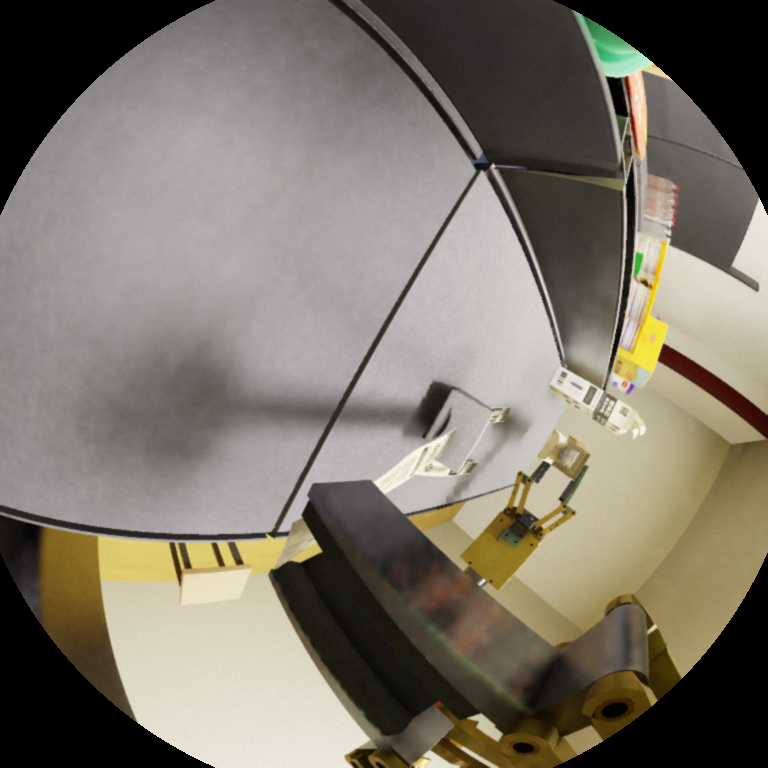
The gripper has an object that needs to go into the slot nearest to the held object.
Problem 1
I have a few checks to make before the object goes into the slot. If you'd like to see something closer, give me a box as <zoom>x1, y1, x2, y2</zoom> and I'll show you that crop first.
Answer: <zoom>370, 390, 490, 510</zoom>
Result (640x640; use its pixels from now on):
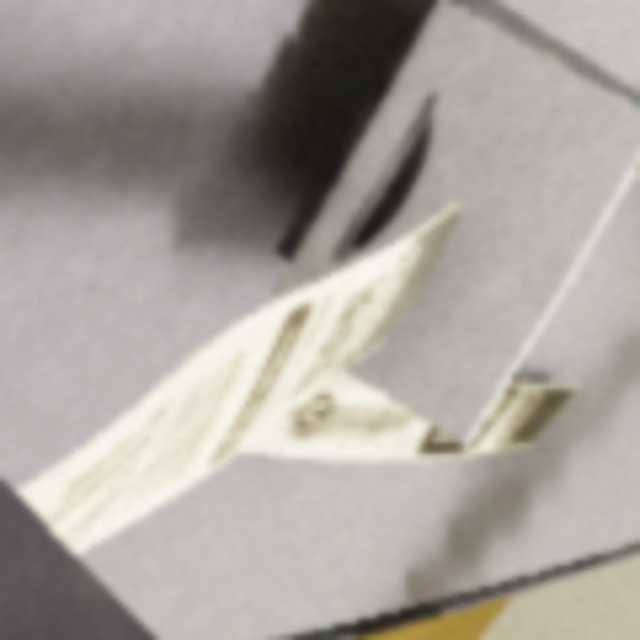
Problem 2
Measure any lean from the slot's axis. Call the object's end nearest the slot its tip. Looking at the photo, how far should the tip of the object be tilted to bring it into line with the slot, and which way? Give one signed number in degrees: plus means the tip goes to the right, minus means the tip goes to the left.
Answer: -6°
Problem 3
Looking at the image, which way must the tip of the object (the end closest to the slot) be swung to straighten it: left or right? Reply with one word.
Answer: left
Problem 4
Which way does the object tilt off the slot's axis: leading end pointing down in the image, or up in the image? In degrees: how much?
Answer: 3° up
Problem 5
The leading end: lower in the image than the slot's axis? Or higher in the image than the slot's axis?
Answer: Lower
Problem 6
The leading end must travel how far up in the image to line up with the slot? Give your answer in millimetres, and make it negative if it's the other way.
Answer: 12.7
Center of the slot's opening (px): (395, 184)
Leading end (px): (426, 273)
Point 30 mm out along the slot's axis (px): (357, 204)
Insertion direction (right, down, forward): [0.37, 0.05, 0.93]
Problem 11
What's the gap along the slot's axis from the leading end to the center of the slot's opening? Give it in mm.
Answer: Unclear from nearly end-on: roughly 0 to 12 mm. A look from the side would settle it.
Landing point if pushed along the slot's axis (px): (434, 266)
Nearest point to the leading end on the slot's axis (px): (386, 189)
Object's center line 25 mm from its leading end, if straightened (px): (397, 300)
